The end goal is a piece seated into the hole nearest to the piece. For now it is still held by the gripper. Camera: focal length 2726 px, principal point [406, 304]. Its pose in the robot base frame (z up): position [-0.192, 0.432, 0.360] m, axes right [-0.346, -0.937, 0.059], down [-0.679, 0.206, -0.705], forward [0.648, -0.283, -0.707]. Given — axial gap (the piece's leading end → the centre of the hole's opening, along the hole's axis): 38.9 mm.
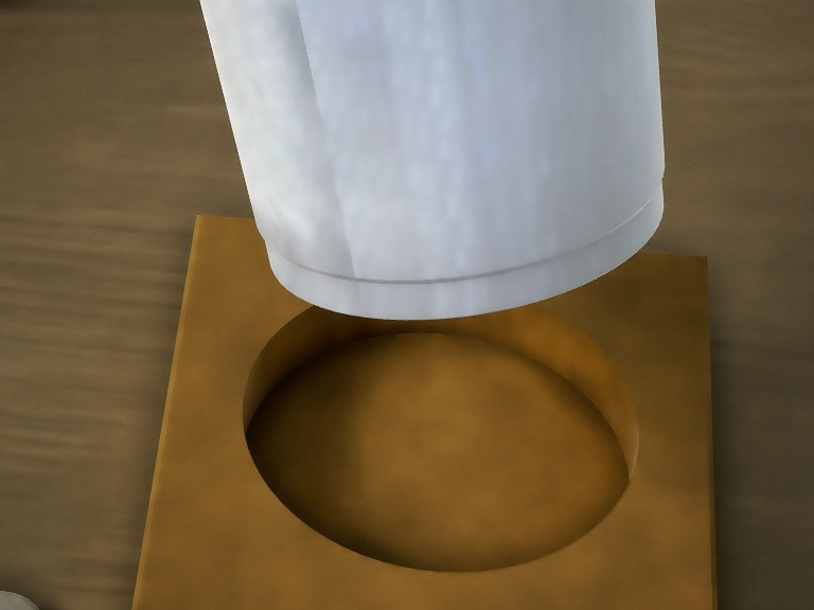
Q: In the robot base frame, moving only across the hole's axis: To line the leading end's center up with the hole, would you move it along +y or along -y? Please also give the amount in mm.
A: +y, 3.3 mm
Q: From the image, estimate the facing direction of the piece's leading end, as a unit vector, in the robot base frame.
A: [-0.37, -0.09, -0.92]
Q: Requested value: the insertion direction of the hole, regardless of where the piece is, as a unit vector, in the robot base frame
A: [0.00, 0.00, -1.00]
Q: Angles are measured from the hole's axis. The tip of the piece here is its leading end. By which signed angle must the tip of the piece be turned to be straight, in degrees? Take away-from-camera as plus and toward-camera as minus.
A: +18°
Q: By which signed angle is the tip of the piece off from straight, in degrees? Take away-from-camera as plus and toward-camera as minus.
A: -18°
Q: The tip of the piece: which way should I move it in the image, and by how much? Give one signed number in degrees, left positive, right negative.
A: 14°
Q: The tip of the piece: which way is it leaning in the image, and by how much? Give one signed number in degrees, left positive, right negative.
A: -14°
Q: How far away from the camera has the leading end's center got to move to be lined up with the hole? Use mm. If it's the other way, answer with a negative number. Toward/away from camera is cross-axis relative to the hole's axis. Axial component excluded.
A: -5.9
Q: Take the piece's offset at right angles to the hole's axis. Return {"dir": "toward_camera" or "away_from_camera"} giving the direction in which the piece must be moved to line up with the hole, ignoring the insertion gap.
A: {"dir": "toward_camera"}
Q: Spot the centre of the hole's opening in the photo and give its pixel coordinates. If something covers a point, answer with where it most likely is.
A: [440, 418]
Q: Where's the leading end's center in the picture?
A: [465, 228]
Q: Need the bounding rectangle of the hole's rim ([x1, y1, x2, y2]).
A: [243, 279, 638, 571]
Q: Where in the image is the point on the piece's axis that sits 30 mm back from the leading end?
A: [436, 56]
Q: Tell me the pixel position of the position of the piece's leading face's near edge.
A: [439, 322]
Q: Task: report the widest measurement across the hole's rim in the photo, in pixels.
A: 398 px
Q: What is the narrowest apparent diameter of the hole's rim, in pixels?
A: 289 px
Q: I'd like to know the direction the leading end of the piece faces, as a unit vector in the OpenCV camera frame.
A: [0.16, 0.88, 0.44]
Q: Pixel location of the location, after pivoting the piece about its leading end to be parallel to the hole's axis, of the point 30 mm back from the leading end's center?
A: [479, 86]
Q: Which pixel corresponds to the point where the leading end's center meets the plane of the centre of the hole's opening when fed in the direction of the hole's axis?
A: [448, 393]
